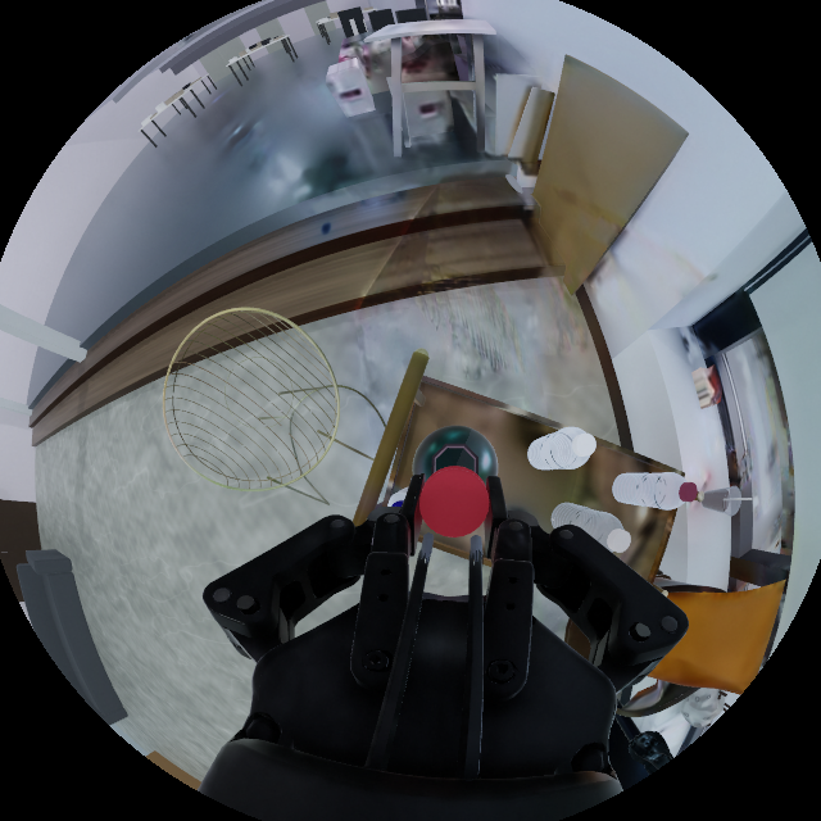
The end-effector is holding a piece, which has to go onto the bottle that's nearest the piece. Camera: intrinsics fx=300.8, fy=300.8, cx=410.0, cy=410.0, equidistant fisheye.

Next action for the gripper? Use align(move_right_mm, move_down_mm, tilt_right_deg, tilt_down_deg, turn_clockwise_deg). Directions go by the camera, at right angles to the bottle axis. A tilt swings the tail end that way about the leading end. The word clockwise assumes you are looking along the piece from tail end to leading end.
align(0.4, -16.0, -1, 0, 0)
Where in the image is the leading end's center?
(454, 499)
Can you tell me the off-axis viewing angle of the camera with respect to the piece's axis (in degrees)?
5.4
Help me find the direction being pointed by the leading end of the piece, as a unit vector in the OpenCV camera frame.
[0.15, 0.20, 0.97]
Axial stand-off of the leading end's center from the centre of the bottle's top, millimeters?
Hard to tell from nearly end-on: probably 3 to 20 mm. A look from the side would settle it.
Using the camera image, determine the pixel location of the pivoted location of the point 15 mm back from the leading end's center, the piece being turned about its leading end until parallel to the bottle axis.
(453, 502)
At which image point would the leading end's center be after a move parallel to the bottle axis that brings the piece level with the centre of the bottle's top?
(454, 497)
